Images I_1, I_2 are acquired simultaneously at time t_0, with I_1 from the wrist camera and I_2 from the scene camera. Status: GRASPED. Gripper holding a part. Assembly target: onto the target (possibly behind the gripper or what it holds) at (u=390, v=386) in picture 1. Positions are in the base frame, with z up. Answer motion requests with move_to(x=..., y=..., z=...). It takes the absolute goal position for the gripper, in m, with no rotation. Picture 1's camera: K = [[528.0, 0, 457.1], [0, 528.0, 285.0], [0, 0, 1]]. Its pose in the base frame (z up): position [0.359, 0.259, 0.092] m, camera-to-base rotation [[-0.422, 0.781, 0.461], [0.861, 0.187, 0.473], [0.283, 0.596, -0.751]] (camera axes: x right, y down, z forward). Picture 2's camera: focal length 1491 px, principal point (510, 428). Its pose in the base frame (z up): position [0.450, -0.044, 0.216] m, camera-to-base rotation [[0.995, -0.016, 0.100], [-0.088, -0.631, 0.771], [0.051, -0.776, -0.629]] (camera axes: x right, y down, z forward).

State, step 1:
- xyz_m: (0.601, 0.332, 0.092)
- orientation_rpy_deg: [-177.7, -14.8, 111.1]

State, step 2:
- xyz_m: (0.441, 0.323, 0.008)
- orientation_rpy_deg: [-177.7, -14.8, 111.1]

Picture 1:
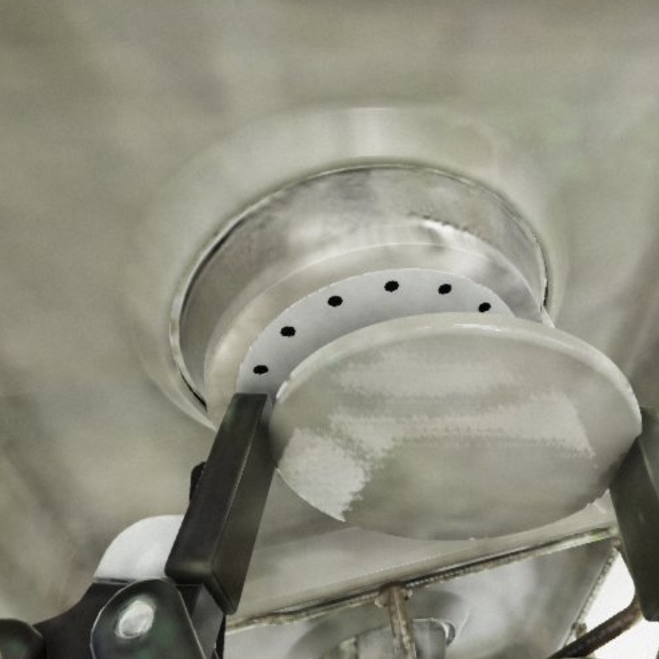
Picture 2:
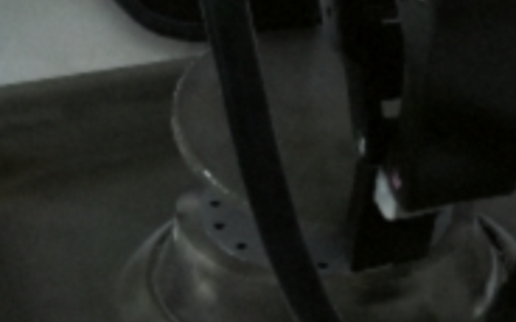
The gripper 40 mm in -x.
move_to(x=0.401, y=0.323, z=0.008)
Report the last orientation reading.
[-177.7, -14.8, 111.1]
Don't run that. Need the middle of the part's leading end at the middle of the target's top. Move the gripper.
move_to(x=0.441, y=0.310, z=-0.007)
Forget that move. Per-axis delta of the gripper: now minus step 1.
(-0.160, -0.009, -0.084)
